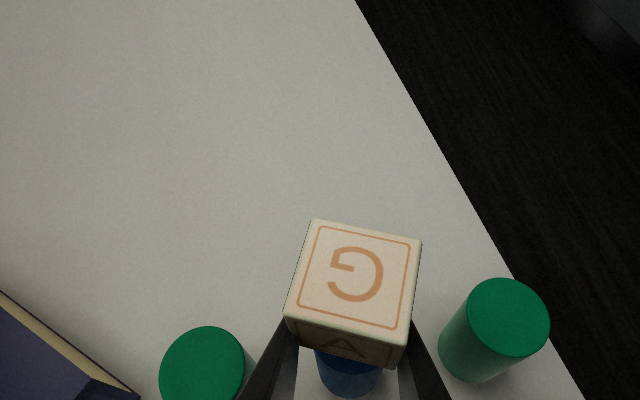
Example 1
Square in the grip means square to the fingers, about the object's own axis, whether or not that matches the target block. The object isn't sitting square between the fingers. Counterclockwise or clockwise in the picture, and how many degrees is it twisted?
Clockwise, 12°

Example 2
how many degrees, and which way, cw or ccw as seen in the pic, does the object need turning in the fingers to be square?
12° ccw

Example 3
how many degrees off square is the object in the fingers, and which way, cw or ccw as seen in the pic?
12° cw
